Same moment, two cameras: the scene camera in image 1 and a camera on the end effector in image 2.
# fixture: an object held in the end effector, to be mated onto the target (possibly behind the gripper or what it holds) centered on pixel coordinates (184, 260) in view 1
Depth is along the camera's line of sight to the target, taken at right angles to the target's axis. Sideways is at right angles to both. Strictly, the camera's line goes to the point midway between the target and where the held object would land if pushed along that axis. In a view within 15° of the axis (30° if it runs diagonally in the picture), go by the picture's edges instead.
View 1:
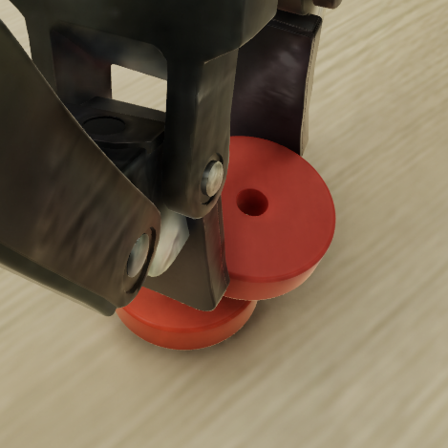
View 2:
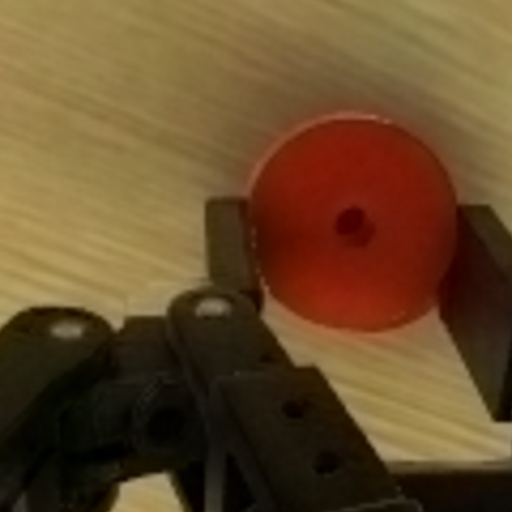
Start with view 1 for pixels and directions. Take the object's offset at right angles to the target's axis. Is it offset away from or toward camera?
Away
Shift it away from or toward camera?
Toward
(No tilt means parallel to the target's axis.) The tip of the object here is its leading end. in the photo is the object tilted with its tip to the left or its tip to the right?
left
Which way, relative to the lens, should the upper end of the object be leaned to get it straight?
Away from the lens
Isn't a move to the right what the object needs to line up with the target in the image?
No
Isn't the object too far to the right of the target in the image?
Yes
